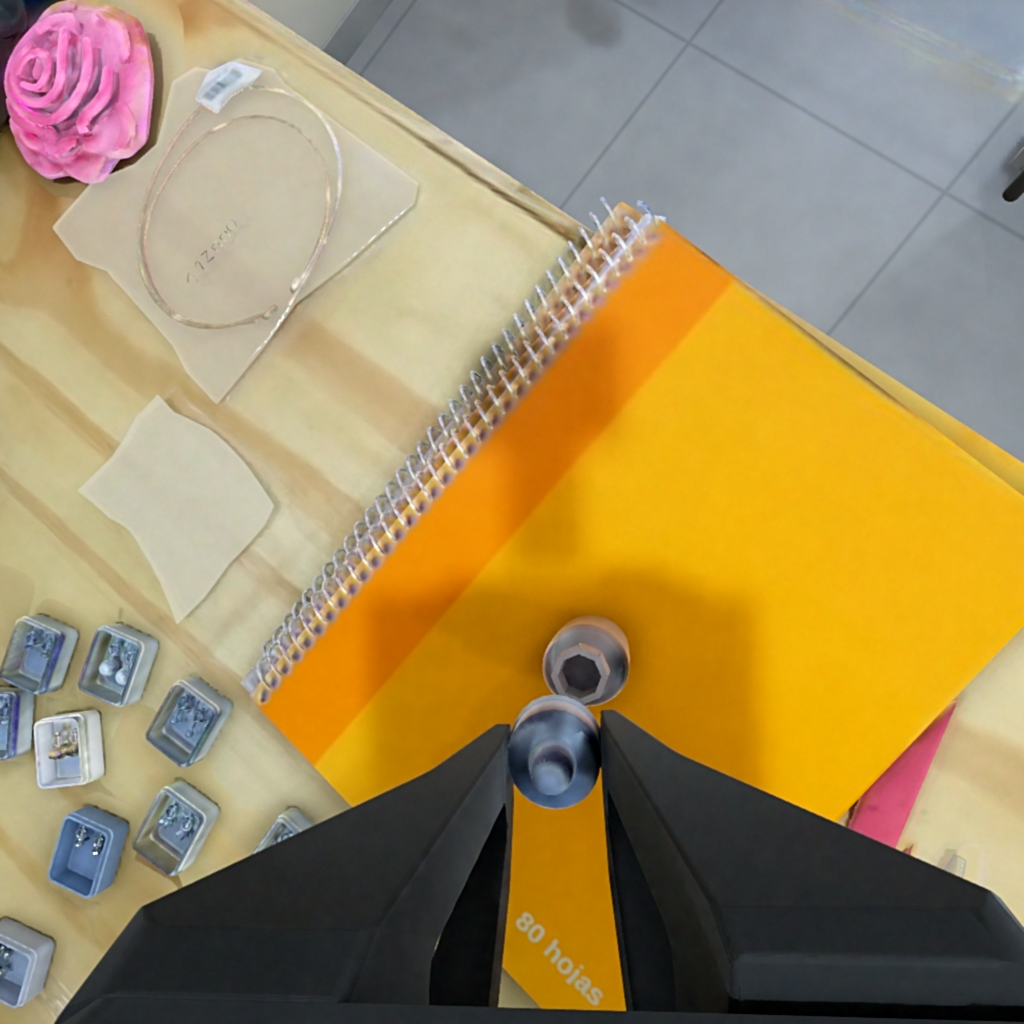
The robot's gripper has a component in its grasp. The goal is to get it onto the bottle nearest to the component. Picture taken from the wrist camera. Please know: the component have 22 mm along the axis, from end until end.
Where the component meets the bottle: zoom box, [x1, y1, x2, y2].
[420, 590, 650, 820]
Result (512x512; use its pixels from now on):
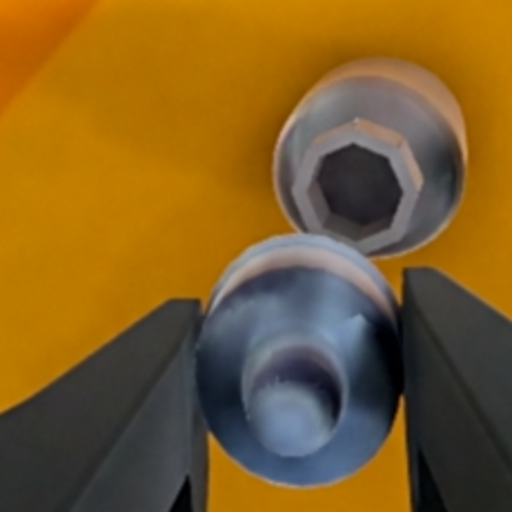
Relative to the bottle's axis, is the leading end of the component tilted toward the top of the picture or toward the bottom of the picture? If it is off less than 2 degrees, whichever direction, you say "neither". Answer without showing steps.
down
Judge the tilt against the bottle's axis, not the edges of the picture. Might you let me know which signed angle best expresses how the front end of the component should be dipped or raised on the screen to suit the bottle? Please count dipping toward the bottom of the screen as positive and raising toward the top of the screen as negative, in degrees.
-3°
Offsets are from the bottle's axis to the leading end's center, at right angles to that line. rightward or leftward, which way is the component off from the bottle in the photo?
leftward
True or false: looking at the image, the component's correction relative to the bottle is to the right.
True
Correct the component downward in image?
No
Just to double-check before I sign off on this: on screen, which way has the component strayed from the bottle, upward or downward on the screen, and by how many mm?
Downward, 7 mm
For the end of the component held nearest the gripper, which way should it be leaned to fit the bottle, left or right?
left
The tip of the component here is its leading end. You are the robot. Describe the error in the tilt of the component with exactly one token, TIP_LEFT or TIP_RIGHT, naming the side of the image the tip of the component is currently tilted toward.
TIP_LEFT
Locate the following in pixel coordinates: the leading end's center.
[305, 339]
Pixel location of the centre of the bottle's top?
[354, 191]
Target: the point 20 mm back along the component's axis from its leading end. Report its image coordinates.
[295, 404]
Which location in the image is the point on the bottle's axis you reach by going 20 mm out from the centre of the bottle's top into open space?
[331, 231]
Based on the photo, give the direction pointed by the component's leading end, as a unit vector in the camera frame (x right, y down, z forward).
[0.10, 0.13, 0.99]
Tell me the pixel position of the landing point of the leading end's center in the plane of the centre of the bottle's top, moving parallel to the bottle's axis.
[344, 261]
